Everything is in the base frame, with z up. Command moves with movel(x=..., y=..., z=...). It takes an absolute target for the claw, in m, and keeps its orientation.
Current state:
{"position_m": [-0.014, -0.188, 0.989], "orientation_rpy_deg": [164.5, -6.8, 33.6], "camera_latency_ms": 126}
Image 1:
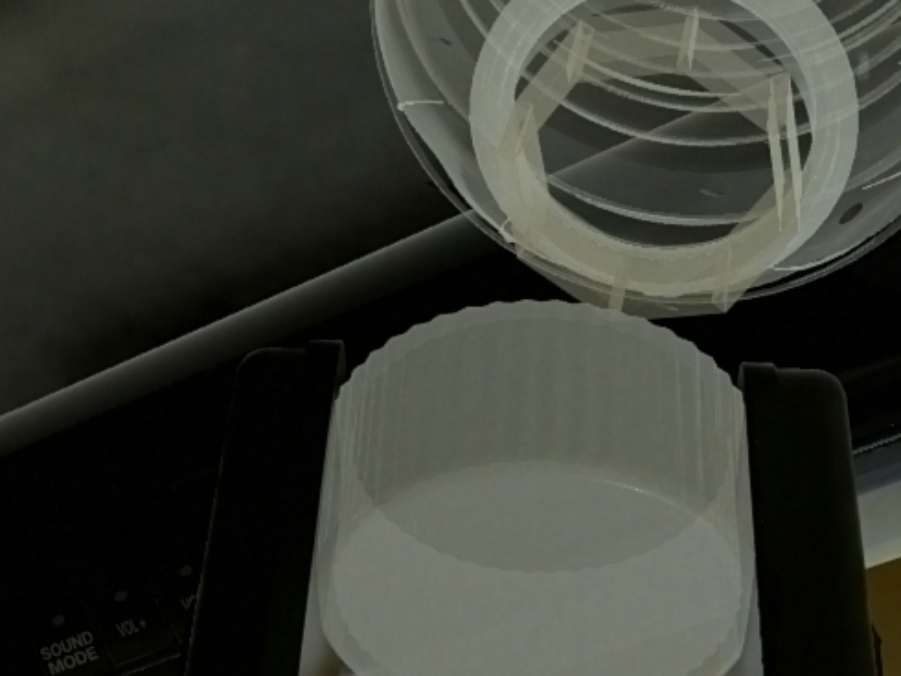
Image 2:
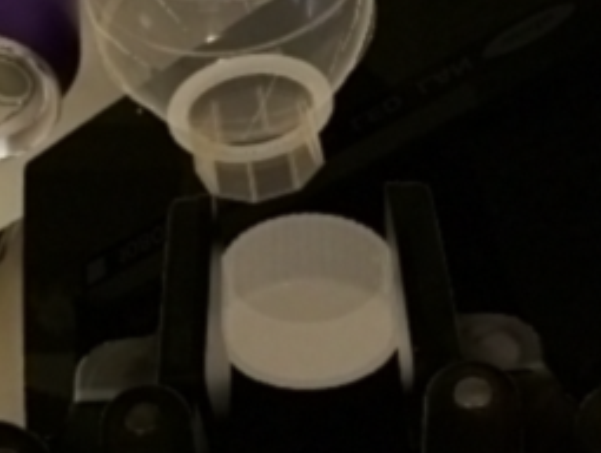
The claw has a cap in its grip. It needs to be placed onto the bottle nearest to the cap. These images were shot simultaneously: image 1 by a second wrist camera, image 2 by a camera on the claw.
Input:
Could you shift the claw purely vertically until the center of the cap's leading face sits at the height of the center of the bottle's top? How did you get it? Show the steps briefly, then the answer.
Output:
Now at [-0.014, -0.188, 0.989]
Move by [0.000, 0.000, -0.027]
x: -0.014 + 0.000 = -0.014
y: -0.188 + 0.000 = -0.188
z: 0.989 - 0.027 = 0.962
Answer: movel(x=-0.014, y=-0.188, z=0.962)

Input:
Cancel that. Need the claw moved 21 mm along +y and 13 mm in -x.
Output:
movel(x=-0.027, y=-0.167, z=0.989)
